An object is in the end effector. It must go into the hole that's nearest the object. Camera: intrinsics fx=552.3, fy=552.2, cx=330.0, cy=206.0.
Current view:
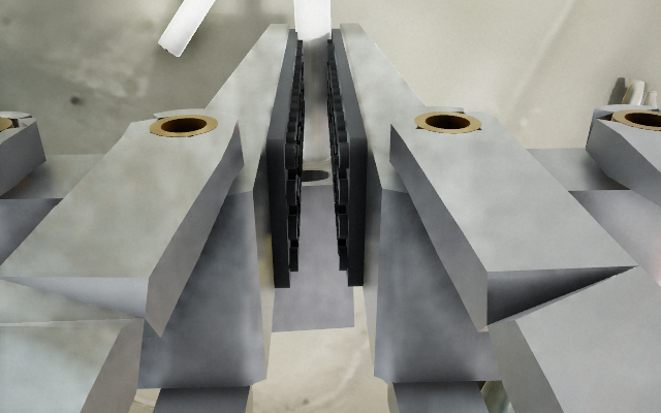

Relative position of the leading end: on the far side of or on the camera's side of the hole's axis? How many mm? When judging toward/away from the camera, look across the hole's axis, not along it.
Far side, 7.2 mm
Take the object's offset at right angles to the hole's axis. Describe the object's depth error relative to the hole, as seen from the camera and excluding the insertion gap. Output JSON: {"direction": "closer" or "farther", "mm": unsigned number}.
{"direction": "farther", "mm": 7.2}
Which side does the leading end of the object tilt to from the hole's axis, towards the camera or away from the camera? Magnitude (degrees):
Away, 19.9°
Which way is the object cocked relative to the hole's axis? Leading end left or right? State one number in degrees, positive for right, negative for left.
-0.4
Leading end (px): (317, 156)
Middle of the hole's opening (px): (303, 176)
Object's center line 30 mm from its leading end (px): (313, 42)
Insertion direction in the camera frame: [0.04, 0.95, 0.30]
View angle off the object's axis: 58.0°
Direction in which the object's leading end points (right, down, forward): [0.01, 0.80, 0.60]
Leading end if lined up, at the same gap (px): (302, 163)
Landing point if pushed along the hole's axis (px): (317, 168)
